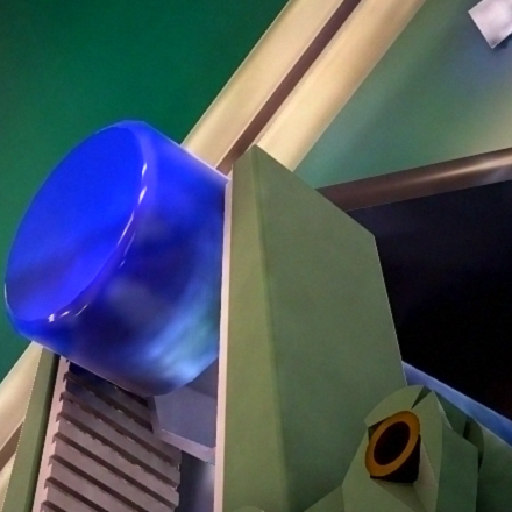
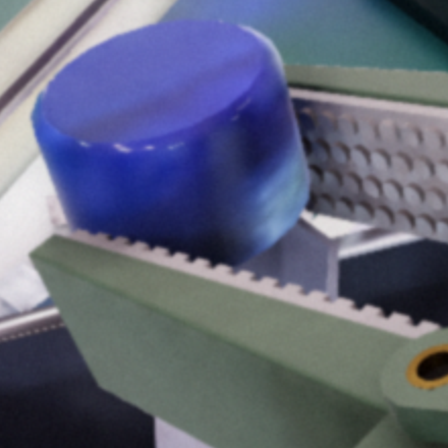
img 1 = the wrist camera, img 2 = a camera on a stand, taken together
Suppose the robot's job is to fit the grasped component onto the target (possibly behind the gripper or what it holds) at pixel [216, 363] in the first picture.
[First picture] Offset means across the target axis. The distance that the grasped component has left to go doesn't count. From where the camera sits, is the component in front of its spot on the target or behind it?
behind
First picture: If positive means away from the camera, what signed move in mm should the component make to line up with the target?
-8.1 mm
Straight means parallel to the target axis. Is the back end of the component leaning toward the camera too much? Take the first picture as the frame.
No
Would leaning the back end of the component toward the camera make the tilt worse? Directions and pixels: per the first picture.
No
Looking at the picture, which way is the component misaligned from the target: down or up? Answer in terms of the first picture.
Up
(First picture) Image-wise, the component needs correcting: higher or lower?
Lower
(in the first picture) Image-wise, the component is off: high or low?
High
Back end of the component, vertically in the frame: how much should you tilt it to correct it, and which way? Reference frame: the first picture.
3.3°, down
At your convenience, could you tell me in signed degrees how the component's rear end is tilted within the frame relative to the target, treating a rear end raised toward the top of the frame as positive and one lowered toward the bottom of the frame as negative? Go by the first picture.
+3.3°
